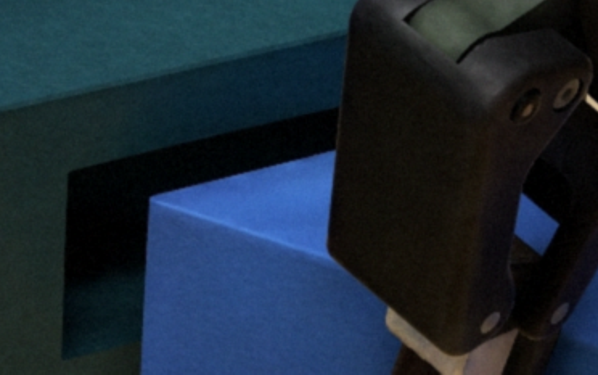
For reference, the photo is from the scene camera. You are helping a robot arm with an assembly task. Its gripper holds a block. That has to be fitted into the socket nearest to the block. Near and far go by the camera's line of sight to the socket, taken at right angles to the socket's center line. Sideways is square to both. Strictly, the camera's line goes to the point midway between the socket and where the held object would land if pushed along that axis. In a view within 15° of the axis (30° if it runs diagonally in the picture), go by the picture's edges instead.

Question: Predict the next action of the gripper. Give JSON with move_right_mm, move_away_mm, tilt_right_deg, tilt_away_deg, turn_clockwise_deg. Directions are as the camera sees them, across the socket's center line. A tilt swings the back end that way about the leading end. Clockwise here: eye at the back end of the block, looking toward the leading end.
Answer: {"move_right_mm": -4.7, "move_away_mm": -6.4, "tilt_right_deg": -8, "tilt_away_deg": 1, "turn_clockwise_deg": -3}

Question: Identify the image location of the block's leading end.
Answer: (326,245)

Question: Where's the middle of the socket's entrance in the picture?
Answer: (266,217)

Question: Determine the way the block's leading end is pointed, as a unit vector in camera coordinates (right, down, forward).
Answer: [-0.55, -0.39, 0.74]

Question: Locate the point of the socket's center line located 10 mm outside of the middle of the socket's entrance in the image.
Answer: (293,249)

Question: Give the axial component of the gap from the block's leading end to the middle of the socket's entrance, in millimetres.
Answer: 8.2

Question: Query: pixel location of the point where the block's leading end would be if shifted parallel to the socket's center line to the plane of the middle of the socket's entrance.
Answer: (304,219)
